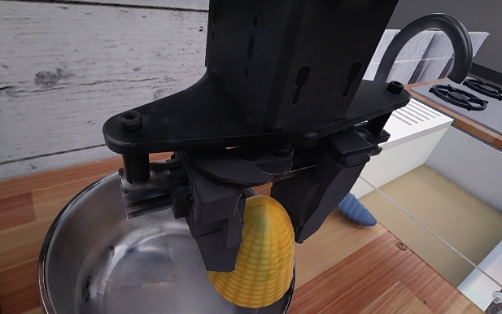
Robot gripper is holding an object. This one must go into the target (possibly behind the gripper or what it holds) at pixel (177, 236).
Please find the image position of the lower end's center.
[249, 262]
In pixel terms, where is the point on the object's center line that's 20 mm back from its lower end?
[256, 237]
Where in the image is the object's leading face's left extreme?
[206, 255]
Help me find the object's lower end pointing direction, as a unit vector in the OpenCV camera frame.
[-0.13, 0.76, 0.63]
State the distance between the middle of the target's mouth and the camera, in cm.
15.3 cm
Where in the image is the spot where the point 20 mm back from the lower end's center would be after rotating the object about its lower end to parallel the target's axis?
[259, 235]
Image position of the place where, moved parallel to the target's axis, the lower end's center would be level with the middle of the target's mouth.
[249, 264]
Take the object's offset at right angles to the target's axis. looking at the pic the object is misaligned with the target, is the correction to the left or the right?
to the left
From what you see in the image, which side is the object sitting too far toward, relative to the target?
The right
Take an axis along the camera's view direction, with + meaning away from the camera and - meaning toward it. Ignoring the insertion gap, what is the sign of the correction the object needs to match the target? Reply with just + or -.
+
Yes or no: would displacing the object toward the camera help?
No
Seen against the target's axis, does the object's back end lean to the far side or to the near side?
near side
